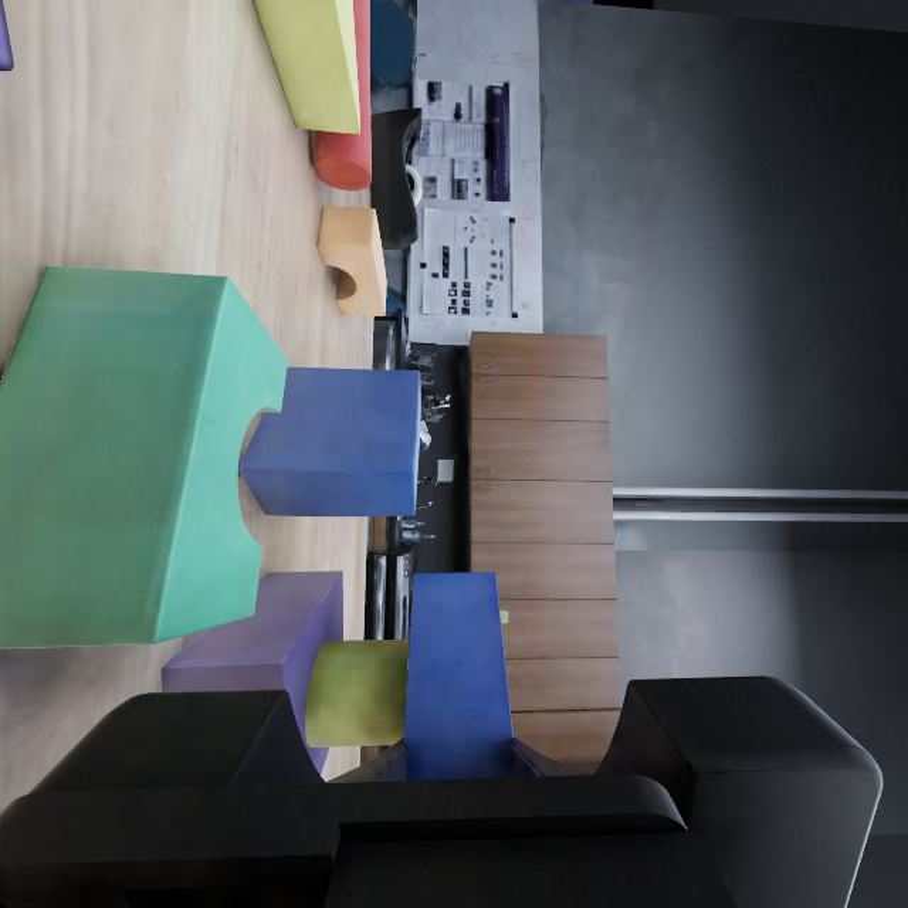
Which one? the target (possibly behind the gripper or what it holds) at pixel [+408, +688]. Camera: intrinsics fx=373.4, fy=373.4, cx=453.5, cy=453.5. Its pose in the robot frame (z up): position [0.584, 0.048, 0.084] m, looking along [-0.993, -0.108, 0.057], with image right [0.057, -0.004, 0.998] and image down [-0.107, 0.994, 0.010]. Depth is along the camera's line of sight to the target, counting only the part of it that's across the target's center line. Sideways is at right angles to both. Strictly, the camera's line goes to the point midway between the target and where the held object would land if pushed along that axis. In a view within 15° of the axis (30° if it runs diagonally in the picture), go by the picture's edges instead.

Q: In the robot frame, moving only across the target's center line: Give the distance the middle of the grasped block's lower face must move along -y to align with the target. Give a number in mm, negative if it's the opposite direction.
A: 3.0
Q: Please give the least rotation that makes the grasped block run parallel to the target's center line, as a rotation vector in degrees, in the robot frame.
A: [-1, -3, 0]
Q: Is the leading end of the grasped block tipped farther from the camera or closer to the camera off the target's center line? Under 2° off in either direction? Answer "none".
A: Farther
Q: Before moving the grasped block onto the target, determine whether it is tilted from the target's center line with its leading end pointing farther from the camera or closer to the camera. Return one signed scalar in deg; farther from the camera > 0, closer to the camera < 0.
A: 3.0
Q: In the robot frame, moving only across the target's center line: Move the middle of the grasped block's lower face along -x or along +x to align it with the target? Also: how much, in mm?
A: +x, 2.8 mm
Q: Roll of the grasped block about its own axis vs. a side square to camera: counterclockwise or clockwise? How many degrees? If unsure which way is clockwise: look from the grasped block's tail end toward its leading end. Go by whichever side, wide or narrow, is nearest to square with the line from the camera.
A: Clockwise, 10.9°
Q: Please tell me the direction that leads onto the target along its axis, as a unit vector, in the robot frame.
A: [0.00, 0.00, -1.00]
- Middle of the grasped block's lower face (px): (415, 692)
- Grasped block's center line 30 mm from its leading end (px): (483, 690)
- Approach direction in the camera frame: [-1.00, -0.01, -0.06]
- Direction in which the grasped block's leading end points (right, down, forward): [-1.00, 0.02, -0.01]
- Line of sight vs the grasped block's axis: 85.0°
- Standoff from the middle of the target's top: 2.8 mm
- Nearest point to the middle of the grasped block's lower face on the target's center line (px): (415, 688)
